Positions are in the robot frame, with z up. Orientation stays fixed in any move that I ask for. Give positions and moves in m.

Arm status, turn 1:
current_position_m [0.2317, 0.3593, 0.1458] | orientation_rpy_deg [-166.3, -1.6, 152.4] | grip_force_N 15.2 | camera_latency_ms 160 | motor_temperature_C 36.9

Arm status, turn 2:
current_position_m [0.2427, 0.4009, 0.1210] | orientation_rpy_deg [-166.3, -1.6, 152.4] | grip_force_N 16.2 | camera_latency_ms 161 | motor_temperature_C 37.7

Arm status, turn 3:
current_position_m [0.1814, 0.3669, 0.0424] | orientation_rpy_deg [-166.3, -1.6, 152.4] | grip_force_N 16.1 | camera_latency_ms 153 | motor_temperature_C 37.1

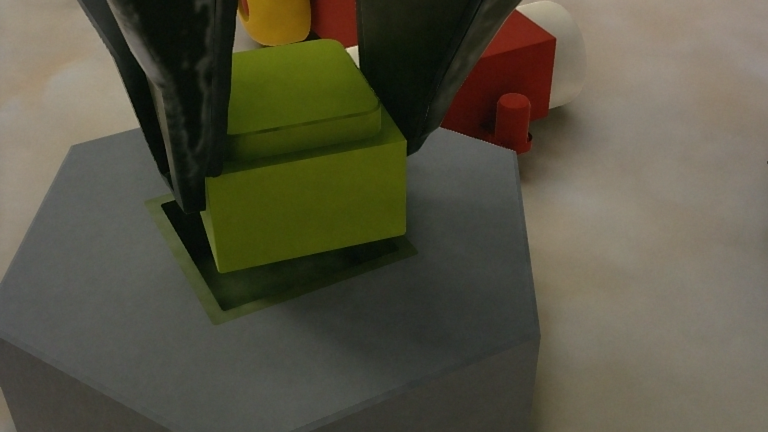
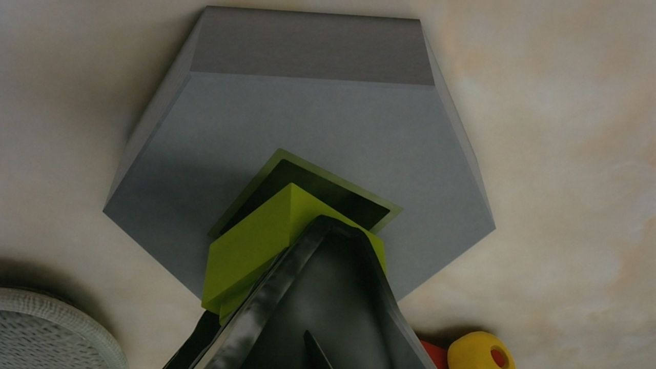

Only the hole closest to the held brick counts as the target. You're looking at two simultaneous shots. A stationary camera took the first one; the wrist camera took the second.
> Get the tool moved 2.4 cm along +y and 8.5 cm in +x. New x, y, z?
[0.2664, 0.3909, 0.0424]
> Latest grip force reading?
16.1 N
